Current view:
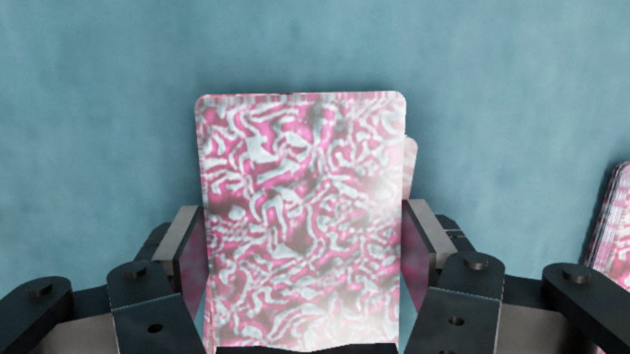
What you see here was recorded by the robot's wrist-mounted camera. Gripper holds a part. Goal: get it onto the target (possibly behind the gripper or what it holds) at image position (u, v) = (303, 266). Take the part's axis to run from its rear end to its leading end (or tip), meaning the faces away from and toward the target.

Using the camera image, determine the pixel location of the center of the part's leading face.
(302, 240)
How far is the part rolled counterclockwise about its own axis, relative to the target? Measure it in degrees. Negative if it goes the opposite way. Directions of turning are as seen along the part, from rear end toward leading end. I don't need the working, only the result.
7
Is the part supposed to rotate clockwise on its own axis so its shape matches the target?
Yes
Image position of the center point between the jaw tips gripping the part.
(303, 235)
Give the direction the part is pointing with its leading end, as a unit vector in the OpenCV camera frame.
[0.01, -0.28, 0.96]
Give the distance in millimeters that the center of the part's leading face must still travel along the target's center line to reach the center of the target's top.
3.0 mm
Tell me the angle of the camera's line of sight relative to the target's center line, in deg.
29°
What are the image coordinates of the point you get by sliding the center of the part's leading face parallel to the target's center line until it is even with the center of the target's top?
(302, 236)
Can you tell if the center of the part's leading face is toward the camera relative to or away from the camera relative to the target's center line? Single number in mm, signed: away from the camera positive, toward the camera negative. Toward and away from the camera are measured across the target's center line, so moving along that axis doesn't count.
-10.5
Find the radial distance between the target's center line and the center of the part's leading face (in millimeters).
10.5 mm
